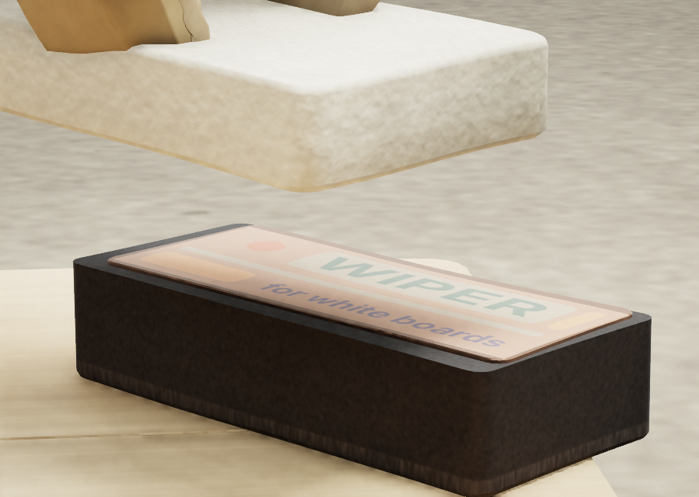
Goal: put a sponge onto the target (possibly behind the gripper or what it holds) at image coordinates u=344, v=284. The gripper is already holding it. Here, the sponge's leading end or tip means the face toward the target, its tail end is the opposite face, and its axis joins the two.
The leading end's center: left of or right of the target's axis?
Left
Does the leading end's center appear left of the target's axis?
Yes
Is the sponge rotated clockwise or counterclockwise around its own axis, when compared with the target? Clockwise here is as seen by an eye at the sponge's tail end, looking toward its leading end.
Counterclockwise
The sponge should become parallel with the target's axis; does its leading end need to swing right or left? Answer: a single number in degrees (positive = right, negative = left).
1.4
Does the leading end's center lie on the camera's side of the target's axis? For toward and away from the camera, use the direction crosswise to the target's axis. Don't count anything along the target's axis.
Yes
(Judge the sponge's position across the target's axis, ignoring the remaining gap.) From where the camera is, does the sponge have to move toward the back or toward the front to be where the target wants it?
back
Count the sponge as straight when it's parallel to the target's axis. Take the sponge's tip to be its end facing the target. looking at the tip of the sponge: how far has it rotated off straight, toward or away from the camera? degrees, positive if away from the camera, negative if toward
+2.9°
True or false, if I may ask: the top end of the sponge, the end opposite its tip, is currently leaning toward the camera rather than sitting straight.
True
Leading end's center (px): (228, 111)
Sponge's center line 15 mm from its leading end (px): (229, 41)
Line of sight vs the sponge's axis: 76.4°
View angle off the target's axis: 75.3°
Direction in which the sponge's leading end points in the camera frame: [-0.03, 0.96, 0.29]
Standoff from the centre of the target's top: 44 mm
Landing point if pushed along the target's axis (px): (231, 314)
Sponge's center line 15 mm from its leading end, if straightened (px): (227, 40)
